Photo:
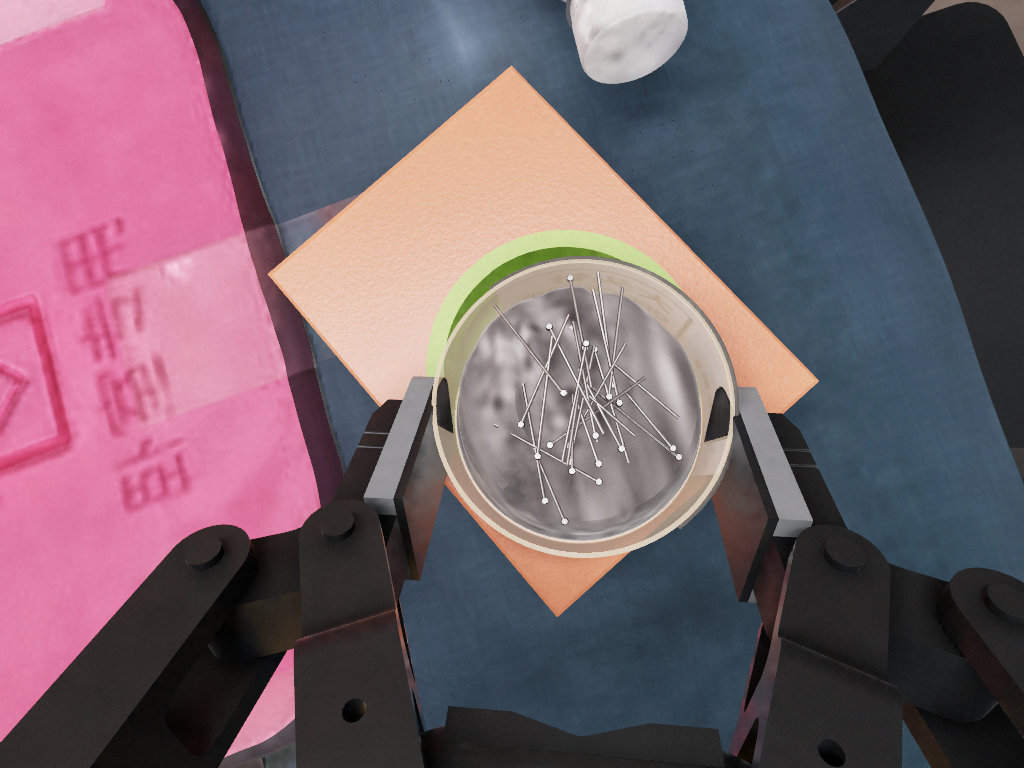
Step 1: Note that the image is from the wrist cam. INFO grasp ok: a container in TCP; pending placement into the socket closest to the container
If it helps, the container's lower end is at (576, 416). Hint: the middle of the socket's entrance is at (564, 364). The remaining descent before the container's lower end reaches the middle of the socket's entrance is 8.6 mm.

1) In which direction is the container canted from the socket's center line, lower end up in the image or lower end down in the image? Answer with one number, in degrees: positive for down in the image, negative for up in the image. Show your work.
Lower end at (576, 416)
30 mm back along its center line: (581, 397)
If it were straight, that would be at (586, 406)
The difference has a component of 9.8 px up in the image
At about 5.44 px/mm, that's 9.8 / 5.44 = 1.8 mm
Its back end leans asin(1.8 / 30) = 3° that way, so its lower end points down in the image
Answer: 3
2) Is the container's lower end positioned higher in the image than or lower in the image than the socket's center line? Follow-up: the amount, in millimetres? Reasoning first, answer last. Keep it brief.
Lower end at (576, 416), socket at (564, 364)
Gap along the axis ≈ 8.6 mm
Pushed straight in, it lands at (574, 418)
Its miss has a component of 54.0 px down in the image
Scale that way ≈ 3.95 px/mm
Offset = 54.0 / 3.95 = 13.7 mm
Answer: 13.7 mm lower
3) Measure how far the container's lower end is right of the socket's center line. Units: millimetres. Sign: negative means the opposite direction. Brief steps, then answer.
Lower end at (576, 416), socket at (564, 364)
Gap along the axis ≈ 8.6 mm
Pushed straight in, it lands at (574, 418)
Its miss has a component of 9.6 px right
Scale that way ≈ 3.99 px/mm
Offset = 9.6 / 3.99 = 2.4 mm
Answer: 2.4
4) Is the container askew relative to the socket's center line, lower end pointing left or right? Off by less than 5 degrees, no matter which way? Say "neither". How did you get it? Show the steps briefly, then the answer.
Lower end at (576, 416)
30 mm back along its center line: (581, 397)
If it were straight, that would be at (586, 406)
The difference has a component of 4.8 px left
At about 5.49 px/mm, that's 4.8 / 5.49 = 0.9 mm
Its back end leans asin(0.9 / 30) = 2° that way, so its lower end points right
Answer: neither
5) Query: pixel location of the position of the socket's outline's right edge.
(687, 363)
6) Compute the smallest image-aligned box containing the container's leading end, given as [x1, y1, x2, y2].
[455, 298, 703, 543]
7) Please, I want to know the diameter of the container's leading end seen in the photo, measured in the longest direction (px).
249
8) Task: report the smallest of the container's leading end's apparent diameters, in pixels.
244
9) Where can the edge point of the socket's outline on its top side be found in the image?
(563, 246)
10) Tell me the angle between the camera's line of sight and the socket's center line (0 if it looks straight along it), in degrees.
9
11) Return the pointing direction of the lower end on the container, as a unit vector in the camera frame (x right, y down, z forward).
[0.08, 0.17, 0.98]
